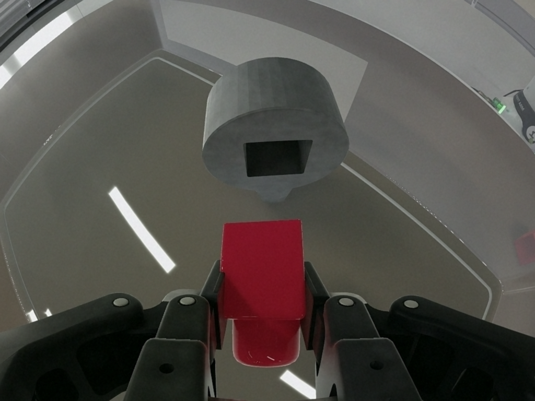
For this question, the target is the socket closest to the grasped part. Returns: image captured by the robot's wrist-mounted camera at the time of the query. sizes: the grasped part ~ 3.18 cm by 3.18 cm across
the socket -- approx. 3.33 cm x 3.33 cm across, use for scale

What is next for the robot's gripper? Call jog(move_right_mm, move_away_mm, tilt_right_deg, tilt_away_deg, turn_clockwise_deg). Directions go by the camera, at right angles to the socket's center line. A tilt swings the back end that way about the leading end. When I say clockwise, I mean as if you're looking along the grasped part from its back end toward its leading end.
jog(8.4, 0.4, 4, 7, 8)

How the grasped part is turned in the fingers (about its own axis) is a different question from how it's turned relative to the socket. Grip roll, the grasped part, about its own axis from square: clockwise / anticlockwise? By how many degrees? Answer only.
Anticlockwise, 10°
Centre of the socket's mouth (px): (276, 160)
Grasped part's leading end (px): (266, 235)
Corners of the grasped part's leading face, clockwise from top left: (222, 222), (301, 218), (301, 244), (240, 247)
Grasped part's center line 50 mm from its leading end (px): (266, 348)
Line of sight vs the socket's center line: 58°
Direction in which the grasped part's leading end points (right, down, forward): [0.00, -0.87, 0.50]
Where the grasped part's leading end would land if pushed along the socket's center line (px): (260, 161)
